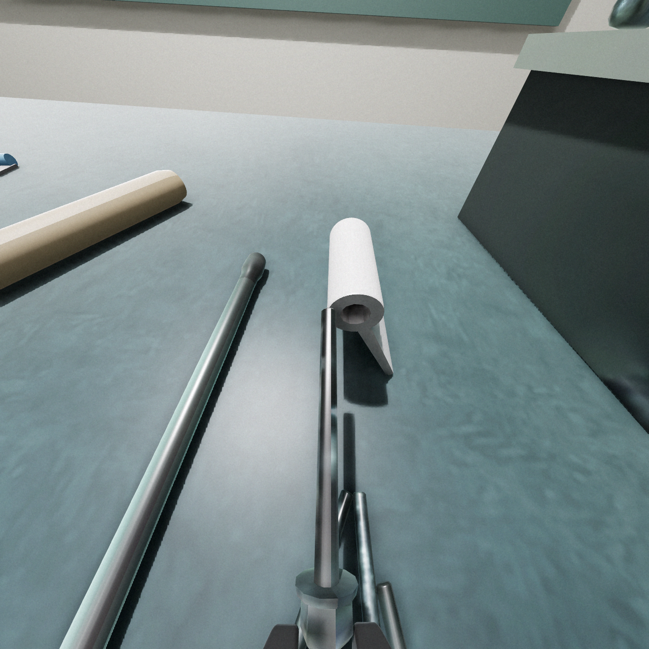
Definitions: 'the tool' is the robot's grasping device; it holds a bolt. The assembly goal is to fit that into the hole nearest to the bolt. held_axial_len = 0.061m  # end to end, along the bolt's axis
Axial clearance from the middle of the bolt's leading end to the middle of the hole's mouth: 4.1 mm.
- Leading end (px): (328, 310)
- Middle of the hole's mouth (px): (355, 314)
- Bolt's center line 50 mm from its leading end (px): (326, 545)
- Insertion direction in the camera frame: [0.03, -0.78, 0.63]
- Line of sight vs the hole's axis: 48.8 degrees
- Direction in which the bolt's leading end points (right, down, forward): [0.02, -0.87, 0.48]
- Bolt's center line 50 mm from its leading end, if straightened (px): (321, 560)
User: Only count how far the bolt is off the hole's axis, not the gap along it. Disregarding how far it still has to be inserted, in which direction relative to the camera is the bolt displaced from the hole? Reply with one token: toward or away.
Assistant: toward
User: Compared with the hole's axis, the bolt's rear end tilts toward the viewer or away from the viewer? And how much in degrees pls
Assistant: Away, 9.9 degrees
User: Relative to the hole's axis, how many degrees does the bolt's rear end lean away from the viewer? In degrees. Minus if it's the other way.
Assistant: +9.9
